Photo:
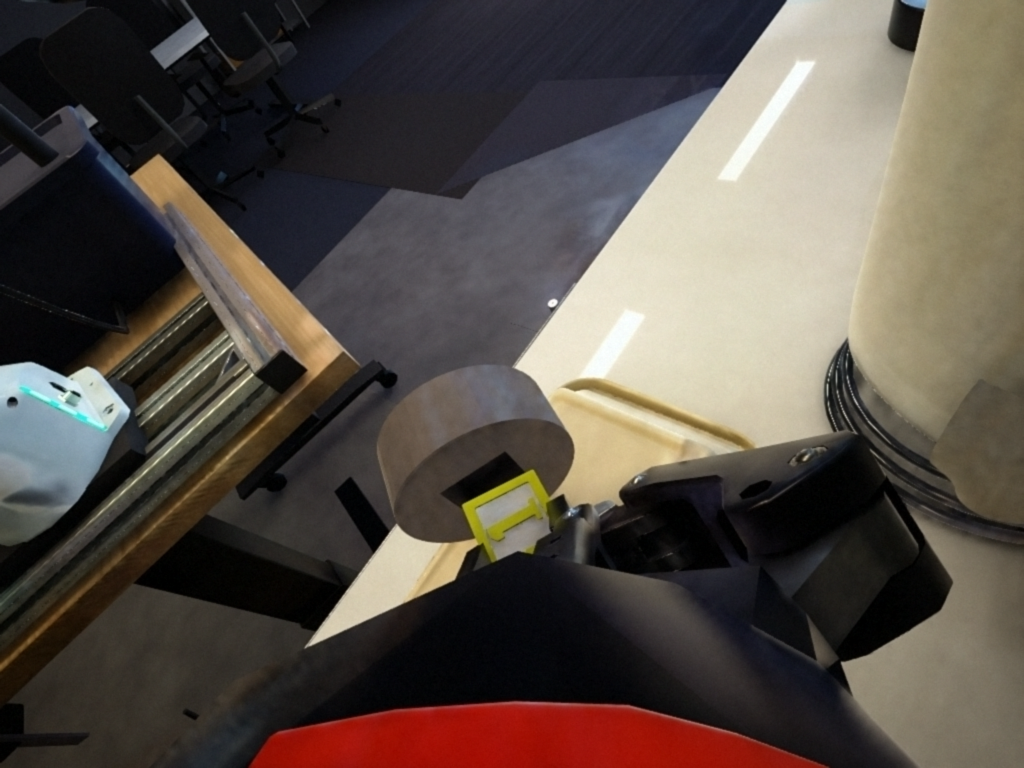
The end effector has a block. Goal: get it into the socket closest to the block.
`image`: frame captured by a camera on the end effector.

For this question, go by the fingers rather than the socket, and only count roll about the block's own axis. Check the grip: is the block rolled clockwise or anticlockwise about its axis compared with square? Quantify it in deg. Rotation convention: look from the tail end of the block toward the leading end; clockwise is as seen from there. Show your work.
Across its leading end, its midline runs from [471, 521] to [538, 487]
Square in the fingers, that would run from [473, 523] to [537, 484]
So it's rolled about 10° clockwise
Answer: Clockwise, 10 degrees

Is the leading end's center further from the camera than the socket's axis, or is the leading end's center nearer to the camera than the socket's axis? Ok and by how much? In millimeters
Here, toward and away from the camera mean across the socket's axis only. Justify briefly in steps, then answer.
Leading end at [505, 504], socket at [489, 487]
Gap along the axis ≈ 16.0 mm
Pushed straight in, it lands at [490, 472]
Its miss has a component of 13.6 px nearer to the camera
Scale that way ≈ 1.27 px/mm
Offset = 13.6 / 1.27 = 10.7 mm
Answer: Nearer, 10.7 mm

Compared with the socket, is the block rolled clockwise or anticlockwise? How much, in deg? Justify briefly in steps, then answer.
Across its leading end, its midline runs from [471, 521] to [538, 487]
Matched to the socket, that would run from [474, 524] to [536, 484]
So it's rolled about 13° clockwise
Answer: Clockwise, 13 degrees
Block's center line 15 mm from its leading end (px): [521, 537]
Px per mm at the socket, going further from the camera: 1.2
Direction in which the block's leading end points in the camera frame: [-0.41, -0.67, 0.62]
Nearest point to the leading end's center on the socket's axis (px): [504, 519]
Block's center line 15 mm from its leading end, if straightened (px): [520, 537]
